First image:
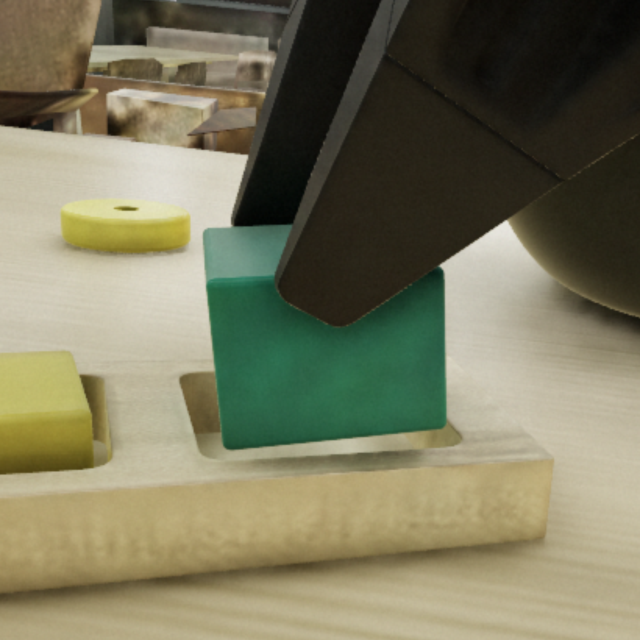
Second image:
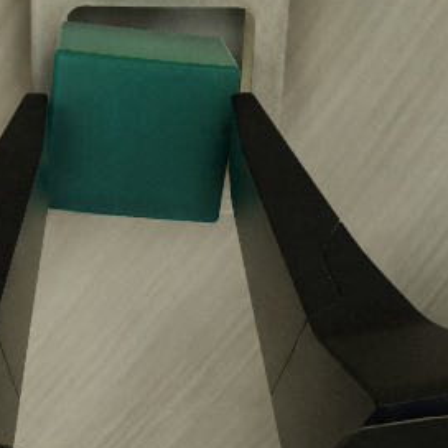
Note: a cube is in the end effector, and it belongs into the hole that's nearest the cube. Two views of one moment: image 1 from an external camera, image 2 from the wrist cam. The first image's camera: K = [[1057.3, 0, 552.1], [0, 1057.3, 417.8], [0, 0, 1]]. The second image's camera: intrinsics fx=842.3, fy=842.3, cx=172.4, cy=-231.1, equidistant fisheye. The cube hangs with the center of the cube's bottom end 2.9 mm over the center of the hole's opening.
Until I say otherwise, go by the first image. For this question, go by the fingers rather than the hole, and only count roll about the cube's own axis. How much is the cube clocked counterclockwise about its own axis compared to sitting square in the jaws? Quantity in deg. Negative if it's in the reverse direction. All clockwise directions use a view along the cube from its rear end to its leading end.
-6

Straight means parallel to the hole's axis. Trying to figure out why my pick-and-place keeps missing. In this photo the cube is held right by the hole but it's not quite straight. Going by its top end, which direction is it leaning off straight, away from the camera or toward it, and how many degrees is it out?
Toward the camera, 2°

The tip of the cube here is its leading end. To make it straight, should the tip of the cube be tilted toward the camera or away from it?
The tip should be tilted 2° toward the camera.

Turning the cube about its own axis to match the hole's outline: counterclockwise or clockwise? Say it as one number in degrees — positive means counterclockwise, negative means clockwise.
5

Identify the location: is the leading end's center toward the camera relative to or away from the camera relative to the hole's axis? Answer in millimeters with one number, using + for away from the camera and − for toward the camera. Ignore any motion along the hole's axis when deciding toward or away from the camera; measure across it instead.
-5

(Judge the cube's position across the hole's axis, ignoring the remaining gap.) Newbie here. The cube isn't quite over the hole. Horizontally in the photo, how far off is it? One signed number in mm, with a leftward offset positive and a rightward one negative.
-2 mm

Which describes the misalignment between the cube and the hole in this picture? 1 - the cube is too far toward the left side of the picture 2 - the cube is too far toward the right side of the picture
2
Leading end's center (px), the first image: (325,400)
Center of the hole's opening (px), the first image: (315,406)
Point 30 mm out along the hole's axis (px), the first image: (320,222)
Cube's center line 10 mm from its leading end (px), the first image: (321,340)
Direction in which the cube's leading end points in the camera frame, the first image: [-0.02, 0.92, 0.38]
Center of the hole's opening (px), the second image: (158,93)
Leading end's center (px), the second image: (134,100)
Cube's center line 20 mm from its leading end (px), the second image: (137,133)
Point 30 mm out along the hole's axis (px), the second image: (170,156)
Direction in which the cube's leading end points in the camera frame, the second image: [-0.08, 0.07, 0.99]
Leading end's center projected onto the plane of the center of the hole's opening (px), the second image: (133,95)
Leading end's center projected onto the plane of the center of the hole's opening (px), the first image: (325,417)

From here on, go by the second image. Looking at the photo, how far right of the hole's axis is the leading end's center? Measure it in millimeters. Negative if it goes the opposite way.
-5
